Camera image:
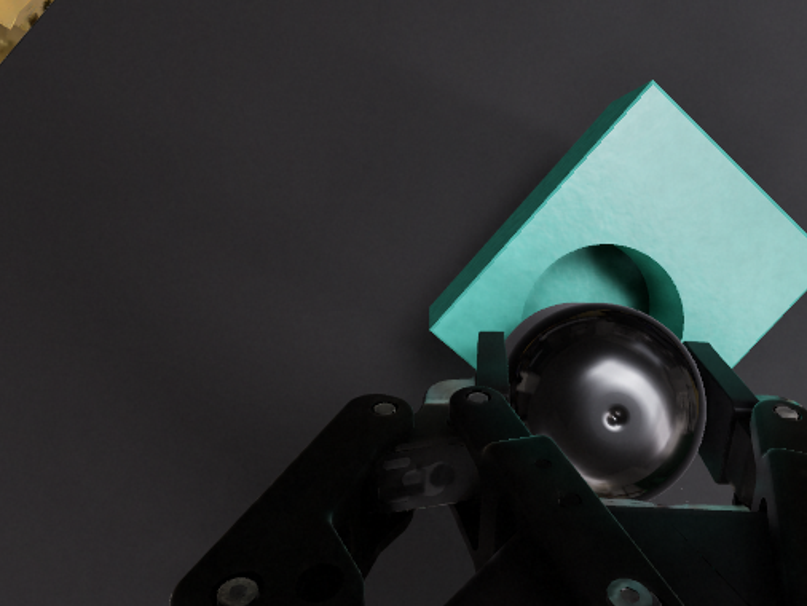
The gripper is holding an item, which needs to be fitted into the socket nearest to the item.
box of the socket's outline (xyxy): [520, 243, 684, 405]
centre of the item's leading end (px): (576, 386)
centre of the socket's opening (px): (603, 326)
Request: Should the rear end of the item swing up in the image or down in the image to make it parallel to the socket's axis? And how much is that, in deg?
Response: down, 10°
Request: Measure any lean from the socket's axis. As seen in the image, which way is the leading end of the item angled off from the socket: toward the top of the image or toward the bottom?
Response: bottom
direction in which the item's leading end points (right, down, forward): [0.03, 0.03, 1.00]
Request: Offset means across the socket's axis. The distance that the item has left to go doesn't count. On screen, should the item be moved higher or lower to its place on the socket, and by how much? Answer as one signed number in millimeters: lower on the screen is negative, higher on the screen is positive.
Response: +17.3 mm
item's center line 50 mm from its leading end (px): (612, 415)
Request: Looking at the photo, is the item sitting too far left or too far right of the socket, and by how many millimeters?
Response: Too far left, 10.2 mm
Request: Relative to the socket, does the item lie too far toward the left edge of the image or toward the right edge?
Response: It lies too far toward the left edge.
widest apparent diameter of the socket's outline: 166 px
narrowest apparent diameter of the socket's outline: 157 px
